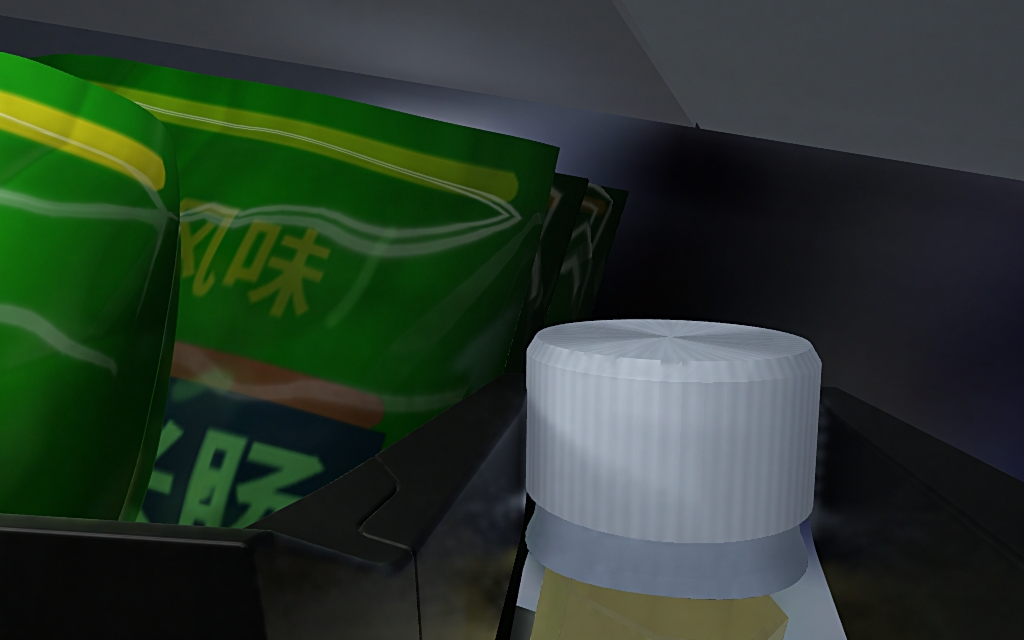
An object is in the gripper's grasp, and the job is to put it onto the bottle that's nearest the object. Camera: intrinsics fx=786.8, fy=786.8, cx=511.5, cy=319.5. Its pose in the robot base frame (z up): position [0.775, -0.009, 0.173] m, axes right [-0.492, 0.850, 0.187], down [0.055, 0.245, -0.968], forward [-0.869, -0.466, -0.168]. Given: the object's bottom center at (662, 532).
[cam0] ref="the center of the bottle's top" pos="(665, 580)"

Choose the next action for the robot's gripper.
Swing the object's top 11° right, pivoting on its bottom. Shift the object 2 mm right and 2 mm towards the camera. Then slide it straight on.

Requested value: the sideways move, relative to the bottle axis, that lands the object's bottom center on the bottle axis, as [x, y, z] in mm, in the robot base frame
[1.8, 2.2, 0.0]

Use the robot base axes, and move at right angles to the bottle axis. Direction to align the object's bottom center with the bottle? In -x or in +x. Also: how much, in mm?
+x, 2 mm

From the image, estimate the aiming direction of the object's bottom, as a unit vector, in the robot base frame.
[-0.06, 0.18, -0.98]

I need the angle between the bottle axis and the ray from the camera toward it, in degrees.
65°

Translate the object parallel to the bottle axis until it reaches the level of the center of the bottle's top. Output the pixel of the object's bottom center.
(653, 569)

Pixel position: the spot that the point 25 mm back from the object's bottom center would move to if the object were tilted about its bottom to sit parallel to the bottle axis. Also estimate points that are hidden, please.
(705, 352)
